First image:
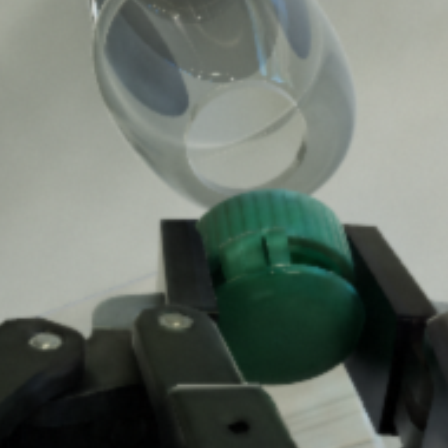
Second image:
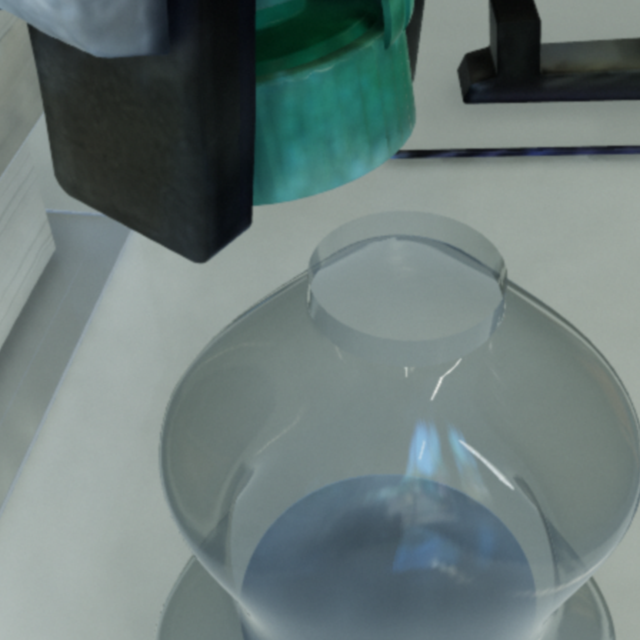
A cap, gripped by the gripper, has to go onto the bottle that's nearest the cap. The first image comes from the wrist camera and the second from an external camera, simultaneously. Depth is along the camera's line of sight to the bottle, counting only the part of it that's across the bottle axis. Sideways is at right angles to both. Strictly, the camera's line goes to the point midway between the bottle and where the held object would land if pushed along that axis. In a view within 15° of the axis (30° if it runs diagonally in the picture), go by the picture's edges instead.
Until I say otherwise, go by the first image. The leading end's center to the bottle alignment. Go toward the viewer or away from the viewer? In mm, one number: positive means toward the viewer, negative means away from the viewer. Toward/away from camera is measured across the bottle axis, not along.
15.1
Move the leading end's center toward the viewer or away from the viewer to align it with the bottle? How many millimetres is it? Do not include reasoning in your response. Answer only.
toward, 15.1 mm
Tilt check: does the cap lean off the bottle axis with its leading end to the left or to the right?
right
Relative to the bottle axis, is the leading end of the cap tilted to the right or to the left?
right
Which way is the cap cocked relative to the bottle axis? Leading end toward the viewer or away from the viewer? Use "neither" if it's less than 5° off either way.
toward
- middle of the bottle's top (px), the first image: (243, 135)
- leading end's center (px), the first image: (264, 251)
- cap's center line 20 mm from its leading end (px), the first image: (279, 329)
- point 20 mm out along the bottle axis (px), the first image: (260, 180)
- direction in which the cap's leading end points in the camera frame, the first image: [0.03, -0.63, 0.77]
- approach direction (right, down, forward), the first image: [0.02, -0.48, 0.88]
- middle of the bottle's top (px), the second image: (404, 297)
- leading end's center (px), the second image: (282, 137)
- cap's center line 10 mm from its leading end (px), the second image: (264, 51)
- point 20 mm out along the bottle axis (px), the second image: (414, 157)
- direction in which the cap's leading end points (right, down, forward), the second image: [0.21, 0.77, 0.61]
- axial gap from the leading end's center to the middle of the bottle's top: 18.9 mm
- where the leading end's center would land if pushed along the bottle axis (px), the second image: (289, 265)
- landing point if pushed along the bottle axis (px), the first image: (248, 204)
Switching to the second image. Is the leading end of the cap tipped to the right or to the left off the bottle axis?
right
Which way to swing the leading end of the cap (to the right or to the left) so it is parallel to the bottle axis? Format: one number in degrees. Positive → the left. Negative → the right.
9
